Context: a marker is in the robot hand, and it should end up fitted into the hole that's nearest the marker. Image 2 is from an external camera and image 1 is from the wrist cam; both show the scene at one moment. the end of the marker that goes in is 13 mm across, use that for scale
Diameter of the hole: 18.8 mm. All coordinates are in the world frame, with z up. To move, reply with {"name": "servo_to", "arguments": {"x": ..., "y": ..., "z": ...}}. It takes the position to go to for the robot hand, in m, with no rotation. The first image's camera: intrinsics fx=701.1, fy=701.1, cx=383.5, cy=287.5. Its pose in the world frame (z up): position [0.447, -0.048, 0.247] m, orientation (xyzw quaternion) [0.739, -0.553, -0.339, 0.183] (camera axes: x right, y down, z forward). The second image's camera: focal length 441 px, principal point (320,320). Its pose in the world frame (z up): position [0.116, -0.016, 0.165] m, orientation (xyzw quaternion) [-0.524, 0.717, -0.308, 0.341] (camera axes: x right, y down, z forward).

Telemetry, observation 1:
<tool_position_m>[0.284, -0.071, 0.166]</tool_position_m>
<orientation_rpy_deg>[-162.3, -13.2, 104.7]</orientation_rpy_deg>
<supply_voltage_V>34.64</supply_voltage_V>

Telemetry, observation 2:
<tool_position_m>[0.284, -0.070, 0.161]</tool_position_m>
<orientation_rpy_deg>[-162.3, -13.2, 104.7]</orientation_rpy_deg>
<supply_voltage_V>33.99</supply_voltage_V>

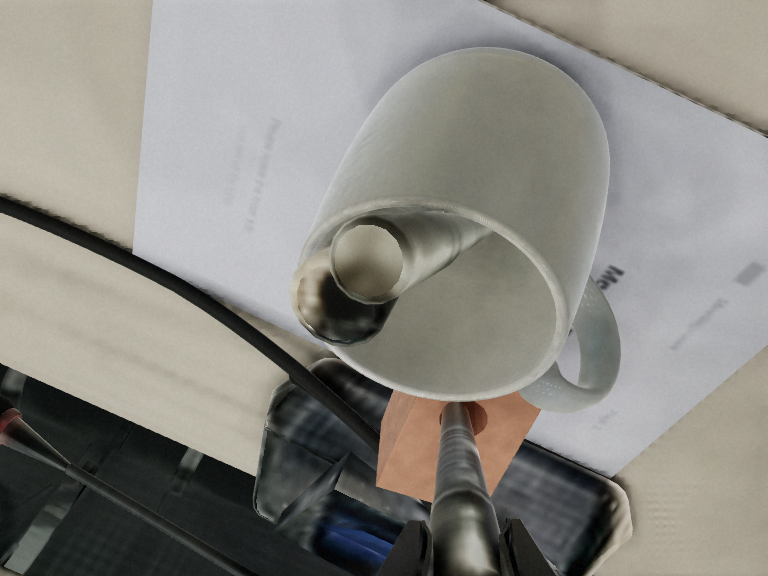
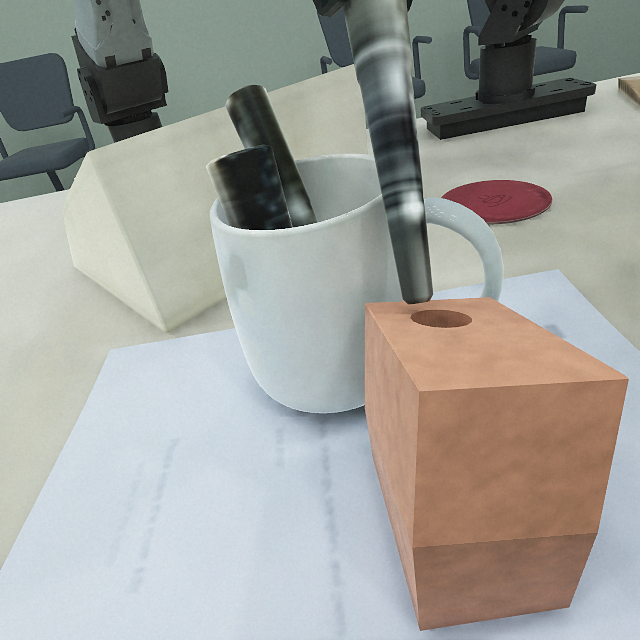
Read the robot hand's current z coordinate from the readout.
0.161 m

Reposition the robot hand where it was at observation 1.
{"name": "servo_to", "arguments": {"x": 0.284, "y": -0.071, "z": 0.166}}

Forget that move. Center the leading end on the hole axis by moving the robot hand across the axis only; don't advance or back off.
{"name": "servo_to", "arguments": {"x": 0.278, "y": -0.075, "z": 0.162}}
